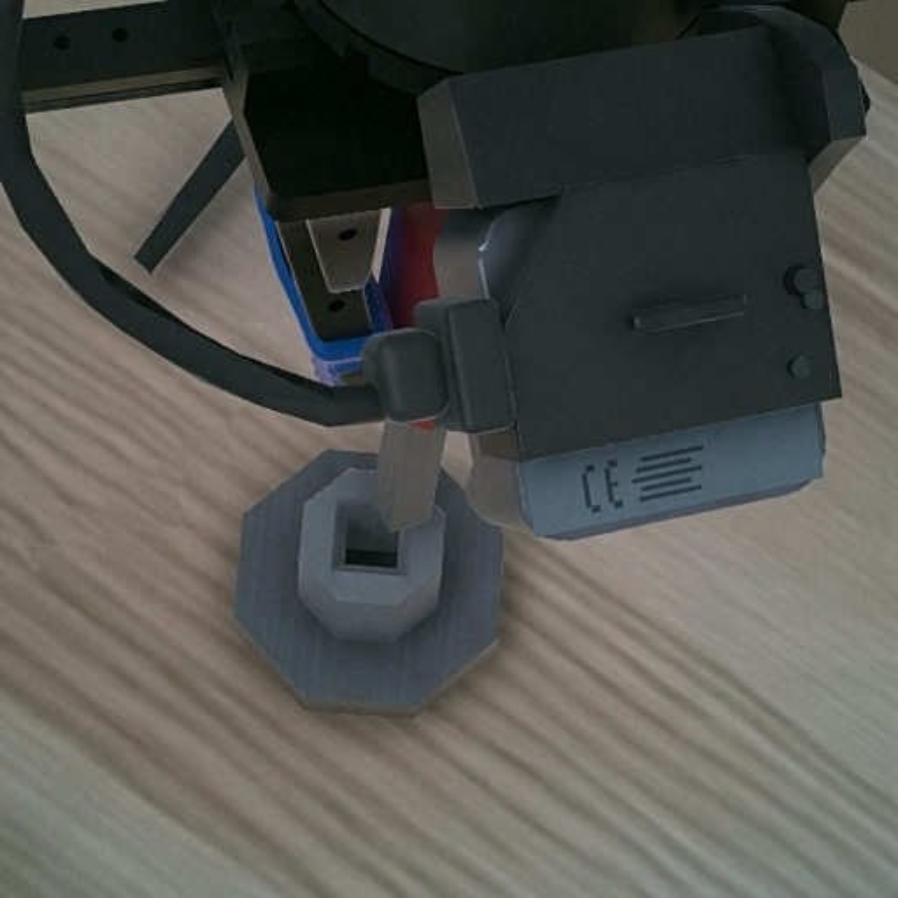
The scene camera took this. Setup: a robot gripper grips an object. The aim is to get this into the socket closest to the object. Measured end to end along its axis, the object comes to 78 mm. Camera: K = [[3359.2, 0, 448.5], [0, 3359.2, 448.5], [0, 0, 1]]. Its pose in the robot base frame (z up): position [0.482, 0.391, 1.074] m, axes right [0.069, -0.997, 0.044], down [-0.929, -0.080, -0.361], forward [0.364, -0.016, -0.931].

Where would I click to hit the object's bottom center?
(398,515)
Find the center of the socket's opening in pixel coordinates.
(372,536)
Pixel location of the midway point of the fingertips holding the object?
(423,360)
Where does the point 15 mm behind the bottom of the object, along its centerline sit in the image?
(409,459)
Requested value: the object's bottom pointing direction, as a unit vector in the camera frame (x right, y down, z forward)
[-0.13, 0.63, 0.77]
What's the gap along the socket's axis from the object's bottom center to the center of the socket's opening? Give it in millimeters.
5.0 mm
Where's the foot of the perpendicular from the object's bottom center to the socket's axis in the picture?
(373,526)
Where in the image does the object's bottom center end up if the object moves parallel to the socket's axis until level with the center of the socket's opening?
(397,525)
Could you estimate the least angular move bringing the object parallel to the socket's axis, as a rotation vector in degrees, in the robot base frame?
[-4, -18, 0]
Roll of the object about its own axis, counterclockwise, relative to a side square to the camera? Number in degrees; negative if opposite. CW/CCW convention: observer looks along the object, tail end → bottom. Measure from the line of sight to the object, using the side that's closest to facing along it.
35
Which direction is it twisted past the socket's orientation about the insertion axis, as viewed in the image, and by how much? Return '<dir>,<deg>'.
counterclockwise,29
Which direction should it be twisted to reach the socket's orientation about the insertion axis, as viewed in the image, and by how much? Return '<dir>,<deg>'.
clockwise,29
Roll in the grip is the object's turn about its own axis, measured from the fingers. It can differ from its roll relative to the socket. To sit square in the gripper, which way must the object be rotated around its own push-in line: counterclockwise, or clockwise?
It must be rotated clockwise, by 9 degrees.
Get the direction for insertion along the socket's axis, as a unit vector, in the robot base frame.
[0.00, 0.00, -1.00]
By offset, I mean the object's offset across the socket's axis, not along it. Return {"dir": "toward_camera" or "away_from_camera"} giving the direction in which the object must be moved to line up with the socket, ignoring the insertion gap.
{"dir": "toward_camera"}
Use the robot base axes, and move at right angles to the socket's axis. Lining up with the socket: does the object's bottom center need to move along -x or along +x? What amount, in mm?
2.3 mm -x
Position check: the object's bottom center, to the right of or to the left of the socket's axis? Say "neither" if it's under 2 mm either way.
Right
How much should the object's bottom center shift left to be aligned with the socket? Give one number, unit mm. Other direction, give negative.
4.1
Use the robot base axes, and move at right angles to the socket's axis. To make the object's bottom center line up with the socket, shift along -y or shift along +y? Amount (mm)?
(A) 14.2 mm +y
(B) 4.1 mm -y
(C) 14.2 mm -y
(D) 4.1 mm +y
D
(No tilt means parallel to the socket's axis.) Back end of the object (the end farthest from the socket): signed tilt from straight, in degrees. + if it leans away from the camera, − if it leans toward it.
18°
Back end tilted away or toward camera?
away
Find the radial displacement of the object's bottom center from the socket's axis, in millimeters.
4.7
